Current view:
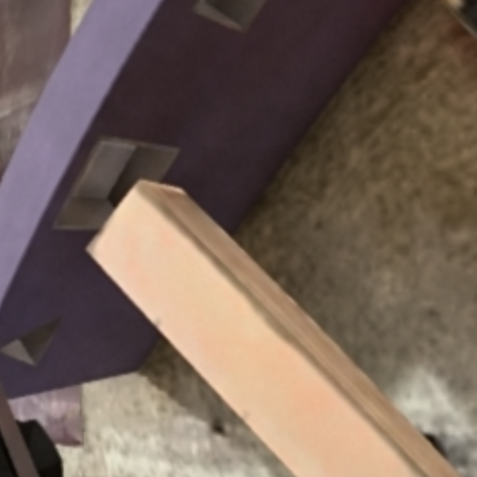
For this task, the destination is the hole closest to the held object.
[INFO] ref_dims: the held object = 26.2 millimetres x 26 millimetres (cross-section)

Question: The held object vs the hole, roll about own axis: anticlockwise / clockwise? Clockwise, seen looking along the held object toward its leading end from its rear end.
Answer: Clockwise
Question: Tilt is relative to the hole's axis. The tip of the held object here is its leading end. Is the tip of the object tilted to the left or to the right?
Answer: The tip is tilted to the left.
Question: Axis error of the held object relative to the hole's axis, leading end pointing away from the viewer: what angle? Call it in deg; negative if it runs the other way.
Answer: -10
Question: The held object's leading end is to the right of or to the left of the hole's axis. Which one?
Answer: Left
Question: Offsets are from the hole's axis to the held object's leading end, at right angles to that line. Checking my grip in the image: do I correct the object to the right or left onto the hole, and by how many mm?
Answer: Right, 2 mm
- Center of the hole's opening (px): [116, 187]
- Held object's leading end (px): [134, 217]
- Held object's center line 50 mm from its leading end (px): [249, 336]
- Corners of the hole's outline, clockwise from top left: [101, 140], [175, 151], [129, 226], [56, 225]
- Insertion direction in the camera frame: [-0.60, -0.73, 0.33]
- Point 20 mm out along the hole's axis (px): [151, 228]
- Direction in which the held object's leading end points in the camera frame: [-0.68, -0.72, 0.16]
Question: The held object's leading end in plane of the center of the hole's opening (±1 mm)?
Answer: No
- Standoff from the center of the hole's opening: 13 mm
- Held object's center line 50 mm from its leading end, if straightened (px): [236, 337]
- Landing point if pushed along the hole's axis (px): [112, 190]
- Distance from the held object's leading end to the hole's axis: 2 mm
